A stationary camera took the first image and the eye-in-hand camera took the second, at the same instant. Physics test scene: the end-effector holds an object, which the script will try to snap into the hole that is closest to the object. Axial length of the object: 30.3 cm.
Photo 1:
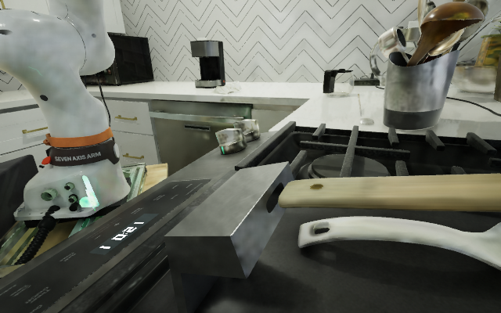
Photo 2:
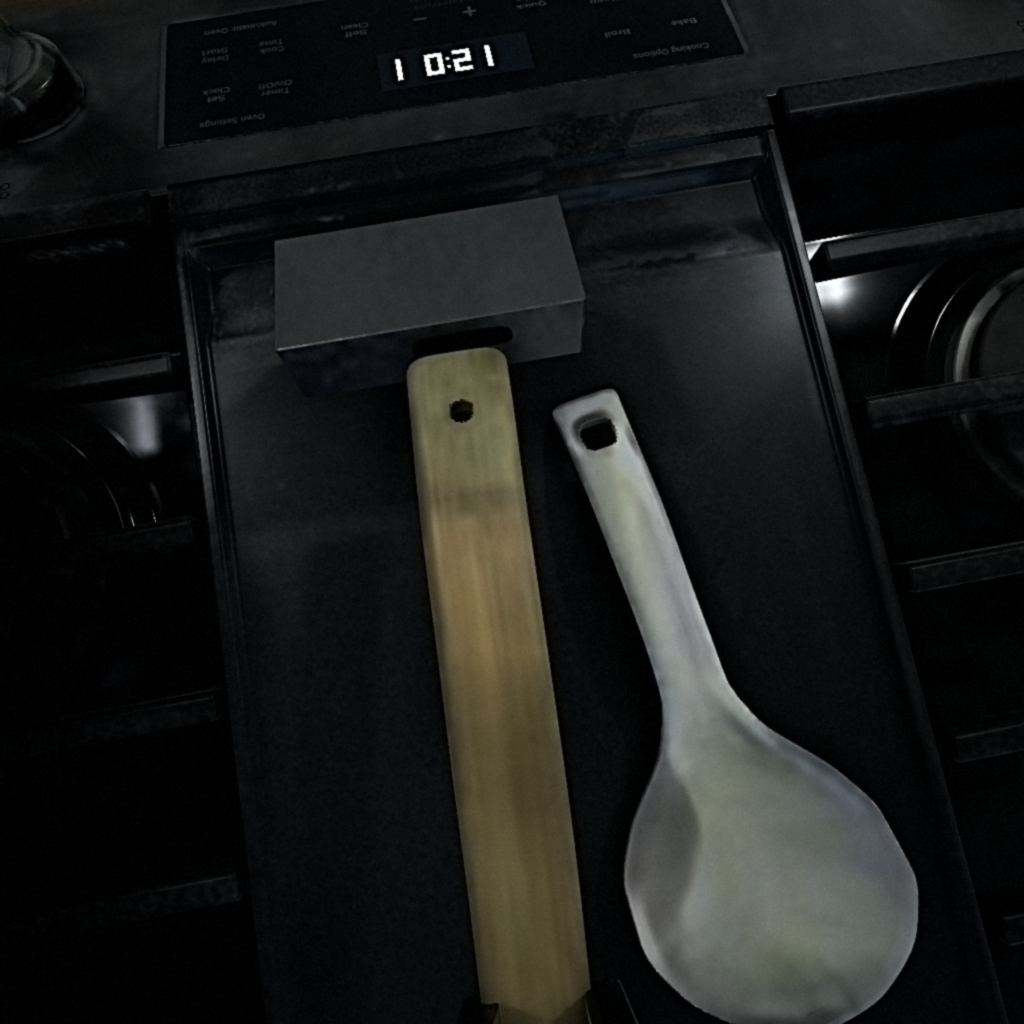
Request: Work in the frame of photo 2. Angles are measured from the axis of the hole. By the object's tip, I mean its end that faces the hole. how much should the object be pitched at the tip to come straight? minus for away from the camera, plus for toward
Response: -4°
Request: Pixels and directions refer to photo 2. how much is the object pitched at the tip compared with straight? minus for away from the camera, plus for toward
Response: +4°
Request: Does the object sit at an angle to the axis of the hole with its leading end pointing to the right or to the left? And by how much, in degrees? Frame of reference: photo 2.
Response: Right, 1 degree
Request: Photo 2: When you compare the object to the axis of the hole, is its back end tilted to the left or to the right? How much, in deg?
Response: Left, 1 degree
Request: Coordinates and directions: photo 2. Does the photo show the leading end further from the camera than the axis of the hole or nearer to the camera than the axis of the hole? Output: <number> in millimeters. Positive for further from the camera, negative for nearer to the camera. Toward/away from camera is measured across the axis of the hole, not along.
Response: -2.5
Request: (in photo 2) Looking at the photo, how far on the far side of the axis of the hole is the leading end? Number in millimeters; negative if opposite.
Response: -2.5
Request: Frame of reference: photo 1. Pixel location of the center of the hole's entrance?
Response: [275, 196]
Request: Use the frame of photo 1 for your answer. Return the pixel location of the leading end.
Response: [284, 193]
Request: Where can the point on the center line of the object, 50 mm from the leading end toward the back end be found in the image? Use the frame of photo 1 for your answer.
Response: [388, 190]
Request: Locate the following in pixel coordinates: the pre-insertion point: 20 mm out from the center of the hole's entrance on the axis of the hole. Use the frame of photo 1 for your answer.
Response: [310, 193]
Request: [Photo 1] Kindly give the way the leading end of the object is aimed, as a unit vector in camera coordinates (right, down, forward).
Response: [-0.87, 0.09, 0.49]
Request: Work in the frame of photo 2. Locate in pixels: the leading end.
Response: [455, 357]
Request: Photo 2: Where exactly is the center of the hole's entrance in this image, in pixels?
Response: [461, 341]
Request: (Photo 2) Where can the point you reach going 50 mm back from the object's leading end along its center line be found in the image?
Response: [480, 536]
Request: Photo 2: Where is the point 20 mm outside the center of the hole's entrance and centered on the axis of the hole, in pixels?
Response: [471, 402]
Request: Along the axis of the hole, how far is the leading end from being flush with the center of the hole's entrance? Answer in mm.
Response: 7.0 mm
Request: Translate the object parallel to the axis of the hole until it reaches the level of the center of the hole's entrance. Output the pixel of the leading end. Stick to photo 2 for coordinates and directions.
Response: [452, 336]
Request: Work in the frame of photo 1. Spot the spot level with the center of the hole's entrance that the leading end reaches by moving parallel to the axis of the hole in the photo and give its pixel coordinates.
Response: [273, 194]
